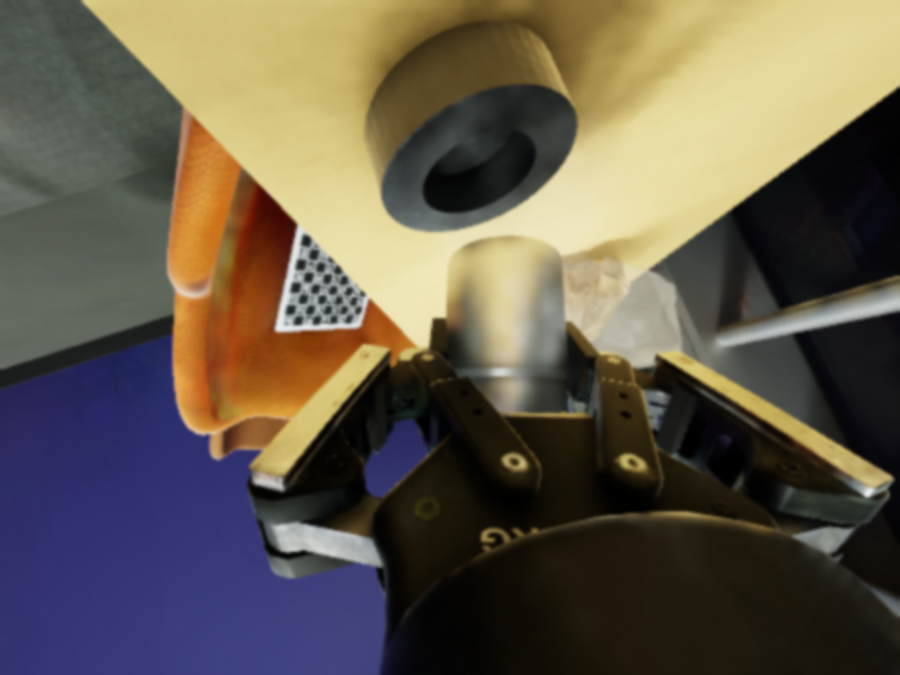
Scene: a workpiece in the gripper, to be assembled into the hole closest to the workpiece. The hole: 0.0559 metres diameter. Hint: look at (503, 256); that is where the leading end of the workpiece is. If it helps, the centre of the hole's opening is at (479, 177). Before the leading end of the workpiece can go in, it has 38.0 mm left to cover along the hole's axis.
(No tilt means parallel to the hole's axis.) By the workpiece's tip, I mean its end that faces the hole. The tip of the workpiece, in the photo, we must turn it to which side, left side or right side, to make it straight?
left
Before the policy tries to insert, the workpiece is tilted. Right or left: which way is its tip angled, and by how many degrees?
Right, 18.0 degrees
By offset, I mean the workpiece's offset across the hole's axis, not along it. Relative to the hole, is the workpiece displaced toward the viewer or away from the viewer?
Away from the viewer
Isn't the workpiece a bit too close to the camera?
No
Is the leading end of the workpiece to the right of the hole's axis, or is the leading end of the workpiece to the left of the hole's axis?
Left
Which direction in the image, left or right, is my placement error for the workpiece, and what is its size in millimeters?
Left, 2.1 mm
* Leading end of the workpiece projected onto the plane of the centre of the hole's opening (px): (478, 187)
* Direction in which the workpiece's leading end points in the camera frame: [0.01, -0.99, 0.16]
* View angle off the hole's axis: 58.1°
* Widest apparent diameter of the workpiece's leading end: 104 px
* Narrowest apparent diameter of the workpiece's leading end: 40 px
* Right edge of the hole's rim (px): (536, 150)
